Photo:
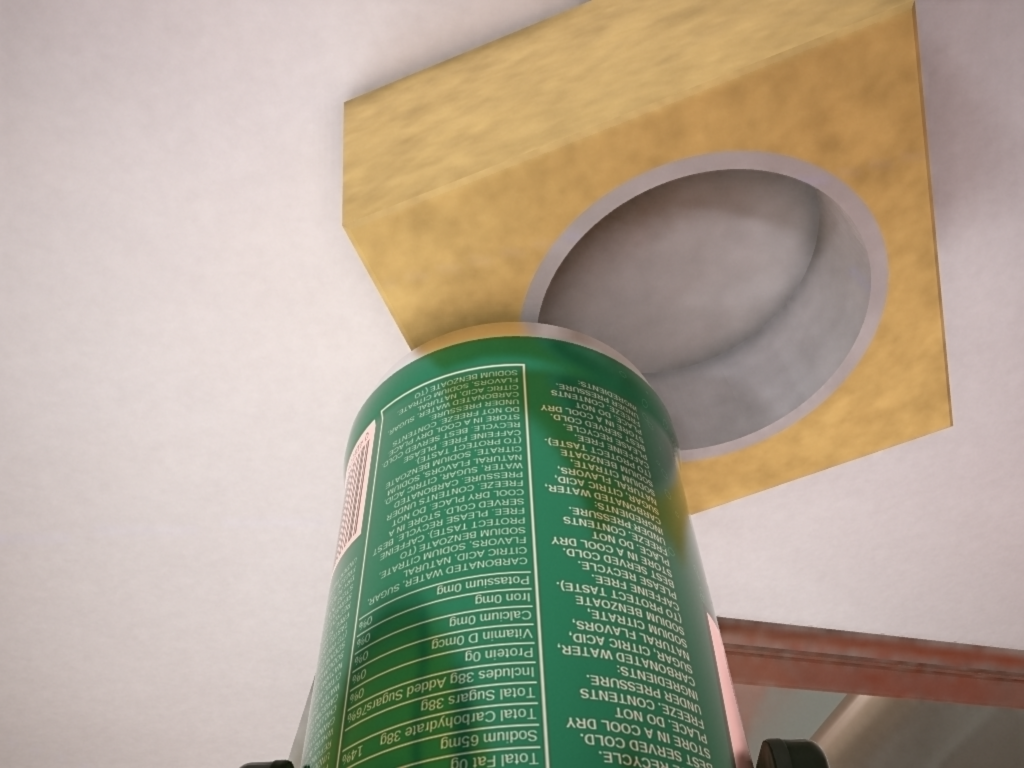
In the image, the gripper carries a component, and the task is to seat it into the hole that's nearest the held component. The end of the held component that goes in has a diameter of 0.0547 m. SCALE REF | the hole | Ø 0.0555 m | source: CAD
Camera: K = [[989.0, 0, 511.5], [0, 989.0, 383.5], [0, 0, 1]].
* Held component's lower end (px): x=511, y=440
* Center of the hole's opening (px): x=704, y=324
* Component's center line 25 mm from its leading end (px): x=516, y=555
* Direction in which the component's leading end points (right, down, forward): [-0.03, -0.65, 0.76]
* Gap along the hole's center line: 3 mm
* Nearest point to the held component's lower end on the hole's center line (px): x=709, y=336

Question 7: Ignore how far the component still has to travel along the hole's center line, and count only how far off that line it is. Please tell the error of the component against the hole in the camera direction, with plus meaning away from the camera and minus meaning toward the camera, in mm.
+8 mm

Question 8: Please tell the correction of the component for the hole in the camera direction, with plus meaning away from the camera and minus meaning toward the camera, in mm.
-8 mm

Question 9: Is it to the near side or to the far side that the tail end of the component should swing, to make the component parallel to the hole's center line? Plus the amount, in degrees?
0°
